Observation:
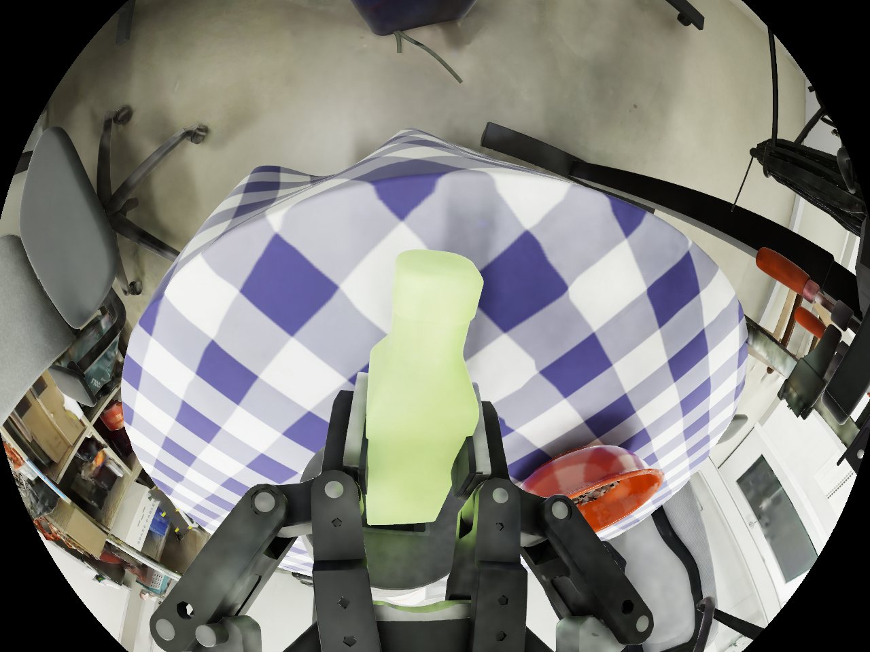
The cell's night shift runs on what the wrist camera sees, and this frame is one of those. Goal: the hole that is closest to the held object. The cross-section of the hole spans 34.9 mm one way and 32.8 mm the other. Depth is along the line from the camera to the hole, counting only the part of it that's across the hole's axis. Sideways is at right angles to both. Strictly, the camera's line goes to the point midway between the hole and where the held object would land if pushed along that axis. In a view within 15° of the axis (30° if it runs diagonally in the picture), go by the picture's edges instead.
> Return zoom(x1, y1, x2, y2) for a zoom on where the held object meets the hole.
zoom(210, 322, 540, 652)
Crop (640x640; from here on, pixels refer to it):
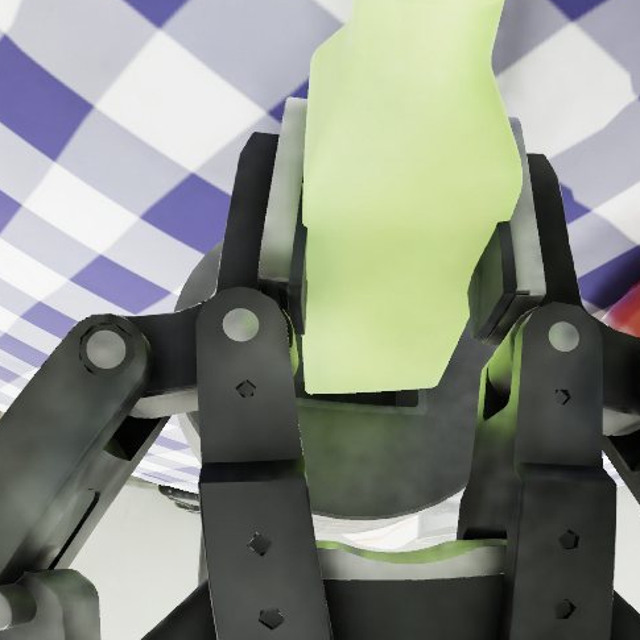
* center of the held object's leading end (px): (365, 342)
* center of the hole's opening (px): (352, 347)
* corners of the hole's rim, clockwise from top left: (291, 286), (413, 303), (420, 408), (282, 395)
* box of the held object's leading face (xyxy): [303, 293, 434, 395]
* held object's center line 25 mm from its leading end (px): (373, 296)
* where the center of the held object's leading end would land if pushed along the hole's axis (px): (360, 350)
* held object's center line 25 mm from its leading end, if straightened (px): (391, 298)
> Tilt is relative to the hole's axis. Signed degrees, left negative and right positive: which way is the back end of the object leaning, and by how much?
-8°
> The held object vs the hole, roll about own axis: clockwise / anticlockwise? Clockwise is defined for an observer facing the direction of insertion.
anticlockwise
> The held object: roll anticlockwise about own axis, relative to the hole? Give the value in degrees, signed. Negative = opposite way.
5
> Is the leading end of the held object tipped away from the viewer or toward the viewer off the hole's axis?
away
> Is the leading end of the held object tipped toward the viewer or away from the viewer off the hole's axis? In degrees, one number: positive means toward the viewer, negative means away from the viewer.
-4
